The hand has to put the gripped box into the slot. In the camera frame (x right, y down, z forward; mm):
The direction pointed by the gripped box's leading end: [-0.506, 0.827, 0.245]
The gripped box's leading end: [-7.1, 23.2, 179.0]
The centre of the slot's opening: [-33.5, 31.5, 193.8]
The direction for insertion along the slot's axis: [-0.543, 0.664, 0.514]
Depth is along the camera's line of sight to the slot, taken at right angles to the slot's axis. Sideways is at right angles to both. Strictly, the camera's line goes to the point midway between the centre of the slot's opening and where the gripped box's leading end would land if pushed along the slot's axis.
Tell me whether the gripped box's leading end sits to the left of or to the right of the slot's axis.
Right
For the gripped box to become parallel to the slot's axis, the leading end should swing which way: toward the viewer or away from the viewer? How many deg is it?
17° away
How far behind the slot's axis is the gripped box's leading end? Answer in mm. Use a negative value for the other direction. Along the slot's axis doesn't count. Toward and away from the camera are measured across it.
-1
